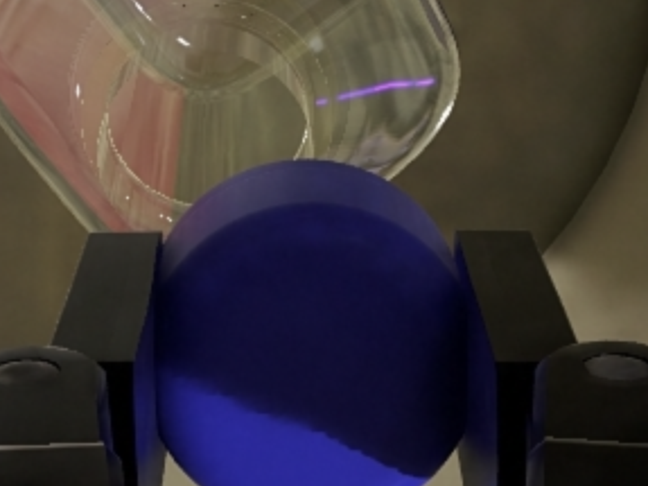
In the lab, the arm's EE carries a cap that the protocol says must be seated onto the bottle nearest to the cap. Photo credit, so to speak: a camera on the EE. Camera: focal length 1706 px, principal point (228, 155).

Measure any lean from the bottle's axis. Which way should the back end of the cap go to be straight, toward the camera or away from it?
Away from the camera, by 4.9°.
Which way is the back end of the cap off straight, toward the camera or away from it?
Toward the camera, by 4.9°.
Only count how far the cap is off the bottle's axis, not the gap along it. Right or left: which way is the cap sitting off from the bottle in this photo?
right
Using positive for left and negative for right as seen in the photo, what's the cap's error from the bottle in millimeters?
-10 mm
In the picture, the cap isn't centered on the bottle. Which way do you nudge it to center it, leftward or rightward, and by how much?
Leftward, 10 mm
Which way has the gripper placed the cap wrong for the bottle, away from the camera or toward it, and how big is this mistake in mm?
Away from the camera, 5 mm.
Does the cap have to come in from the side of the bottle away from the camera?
Yes
